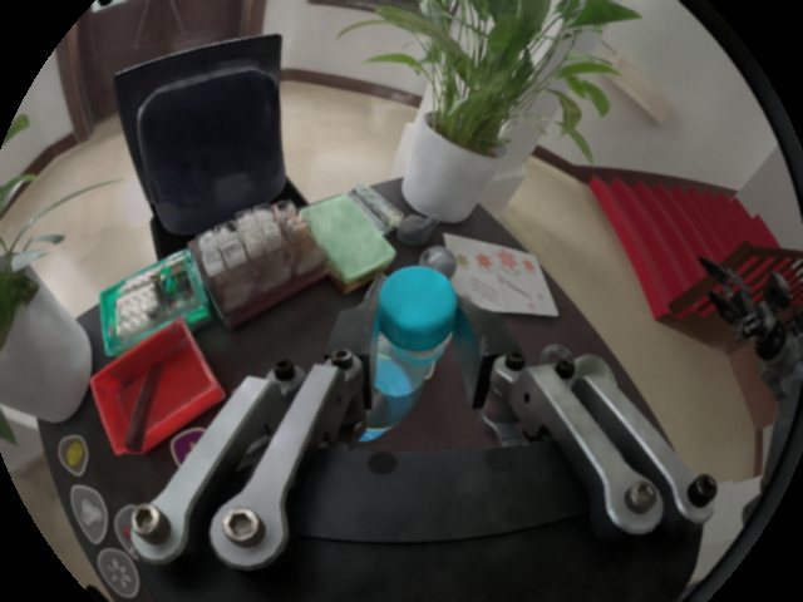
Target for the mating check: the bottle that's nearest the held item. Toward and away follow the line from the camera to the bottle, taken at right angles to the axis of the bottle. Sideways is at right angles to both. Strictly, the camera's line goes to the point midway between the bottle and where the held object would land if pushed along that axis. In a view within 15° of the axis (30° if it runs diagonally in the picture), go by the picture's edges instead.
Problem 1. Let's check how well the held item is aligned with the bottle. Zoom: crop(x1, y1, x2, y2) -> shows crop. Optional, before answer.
crop(310, 250, 480, 420)
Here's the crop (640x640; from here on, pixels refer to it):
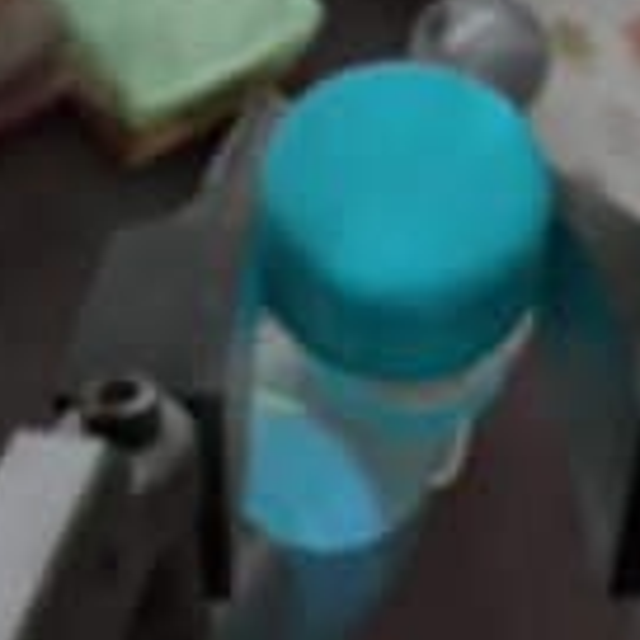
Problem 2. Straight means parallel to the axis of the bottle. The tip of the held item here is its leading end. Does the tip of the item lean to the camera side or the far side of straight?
It leans to the far side, by 8.4°.
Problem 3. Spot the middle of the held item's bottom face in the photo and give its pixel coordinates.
(397, 254)
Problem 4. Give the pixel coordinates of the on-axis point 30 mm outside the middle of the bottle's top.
(550, 145)
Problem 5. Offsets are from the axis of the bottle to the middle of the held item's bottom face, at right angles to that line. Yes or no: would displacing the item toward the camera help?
No
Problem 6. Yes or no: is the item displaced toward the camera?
Yes
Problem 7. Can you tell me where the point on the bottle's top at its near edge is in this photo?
(397, 347)
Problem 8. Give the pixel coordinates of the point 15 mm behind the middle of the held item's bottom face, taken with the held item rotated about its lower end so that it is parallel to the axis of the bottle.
(443, 185)
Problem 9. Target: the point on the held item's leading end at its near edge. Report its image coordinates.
(319, 363)
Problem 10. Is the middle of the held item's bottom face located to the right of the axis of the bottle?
No
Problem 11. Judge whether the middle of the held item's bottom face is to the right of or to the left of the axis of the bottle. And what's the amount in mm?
Left, 6.4 mm
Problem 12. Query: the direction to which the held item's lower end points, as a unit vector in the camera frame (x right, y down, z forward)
[-0.02, 0.52, 0.85]
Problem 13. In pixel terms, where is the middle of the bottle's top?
(447, 278)
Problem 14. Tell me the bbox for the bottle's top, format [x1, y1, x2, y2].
[354, 193, 536, 368]
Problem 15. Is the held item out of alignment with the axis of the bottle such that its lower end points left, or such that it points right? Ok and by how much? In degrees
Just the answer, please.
Right, 11.9°
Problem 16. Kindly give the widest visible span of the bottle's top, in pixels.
196 px
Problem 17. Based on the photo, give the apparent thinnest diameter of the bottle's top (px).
162 px
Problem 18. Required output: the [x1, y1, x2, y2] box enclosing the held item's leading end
[255, 136, 536, 386]
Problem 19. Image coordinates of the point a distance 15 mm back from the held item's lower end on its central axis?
(407, 183)
